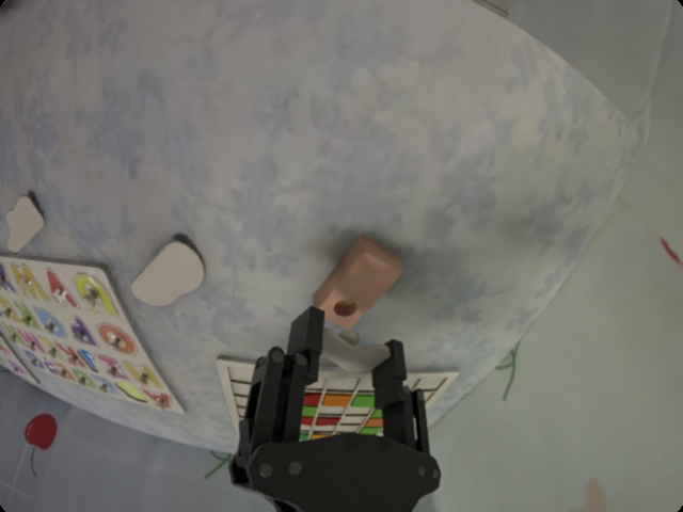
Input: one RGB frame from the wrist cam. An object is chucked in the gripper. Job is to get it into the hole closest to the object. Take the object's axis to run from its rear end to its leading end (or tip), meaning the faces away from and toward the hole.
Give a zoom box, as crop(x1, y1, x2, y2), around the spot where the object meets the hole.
crop(300, 280, 410, 390)
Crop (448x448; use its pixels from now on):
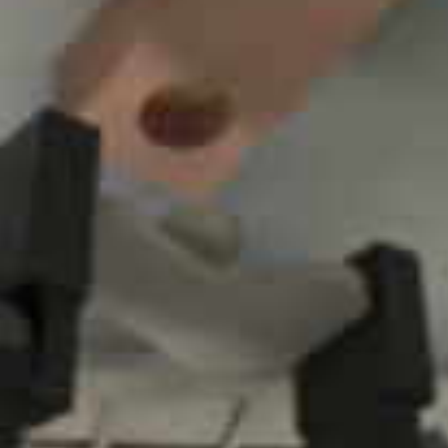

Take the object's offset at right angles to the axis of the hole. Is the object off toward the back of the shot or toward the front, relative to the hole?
Toward the front

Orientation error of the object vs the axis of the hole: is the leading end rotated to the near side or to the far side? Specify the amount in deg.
Near side, 0.4 deg

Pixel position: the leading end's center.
(194, 221)

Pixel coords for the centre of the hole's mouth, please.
(185, 117)

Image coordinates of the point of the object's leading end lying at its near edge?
(191, 195)

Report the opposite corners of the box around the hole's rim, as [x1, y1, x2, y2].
[137, 83, 233, 149]

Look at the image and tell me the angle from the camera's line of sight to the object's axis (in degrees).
51.4 deg

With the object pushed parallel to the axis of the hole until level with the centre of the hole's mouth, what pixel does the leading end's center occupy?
(181, 99)

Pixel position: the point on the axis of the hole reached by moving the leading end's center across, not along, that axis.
(198, 238)
